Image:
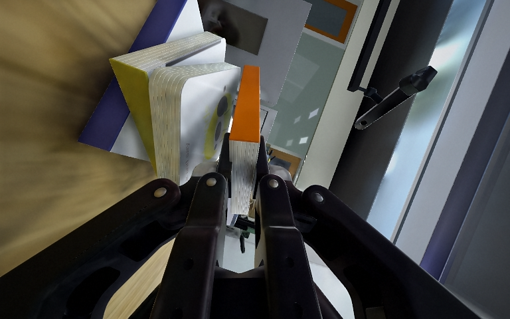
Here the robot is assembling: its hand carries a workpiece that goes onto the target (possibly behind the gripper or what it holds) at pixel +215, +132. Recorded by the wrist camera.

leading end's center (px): (236, 140)
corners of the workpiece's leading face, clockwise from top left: (242, 64), (240, 141), (230, 216), (225, 138)
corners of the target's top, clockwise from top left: (181, 80), (242, 66), (224, 147), (180, 219)
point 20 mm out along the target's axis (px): (239, 141)
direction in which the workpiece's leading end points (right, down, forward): [-0.99, -0.08, -0.06]
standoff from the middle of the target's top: 17 mm
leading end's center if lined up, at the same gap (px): (235, 139)
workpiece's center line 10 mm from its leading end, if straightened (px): (247, 144)
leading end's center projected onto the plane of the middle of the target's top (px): (218, 134)
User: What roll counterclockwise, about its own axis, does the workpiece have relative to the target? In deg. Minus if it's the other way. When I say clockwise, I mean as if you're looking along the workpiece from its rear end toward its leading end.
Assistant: 12
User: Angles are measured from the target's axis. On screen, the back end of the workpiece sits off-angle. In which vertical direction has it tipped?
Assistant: Up
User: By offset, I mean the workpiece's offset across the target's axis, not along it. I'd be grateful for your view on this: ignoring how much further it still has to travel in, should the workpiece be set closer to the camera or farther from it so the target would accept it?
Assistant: closer
